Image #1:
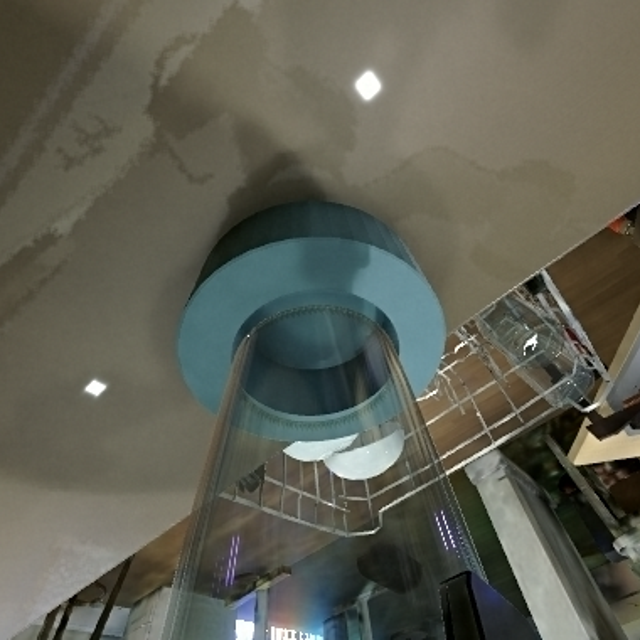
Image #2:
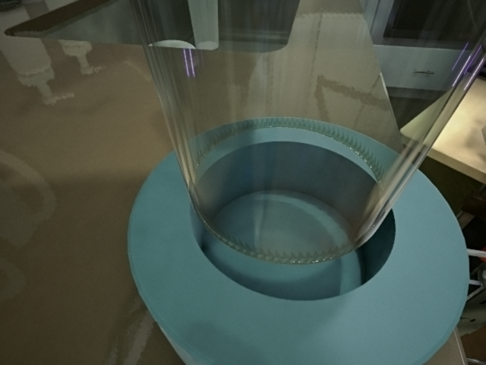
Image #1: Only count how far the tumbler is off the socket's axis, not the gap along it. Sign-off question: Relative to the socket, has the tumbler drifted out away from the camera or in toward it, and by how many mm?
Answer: In toward the camera, 2.9 mm
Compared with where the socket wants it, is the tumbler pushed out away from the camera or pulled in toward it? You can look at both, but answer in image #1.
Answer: Pulled in
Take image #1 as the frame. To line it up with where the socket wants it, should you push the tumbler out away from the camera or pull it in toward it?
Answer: Push out
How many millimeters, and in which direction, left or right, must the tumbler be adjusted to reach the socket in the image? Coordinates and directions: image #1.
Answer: 0.7 mm, right
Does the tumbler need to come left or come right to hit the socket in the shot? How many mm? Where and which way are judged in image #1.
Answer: Right, 0.7 mm
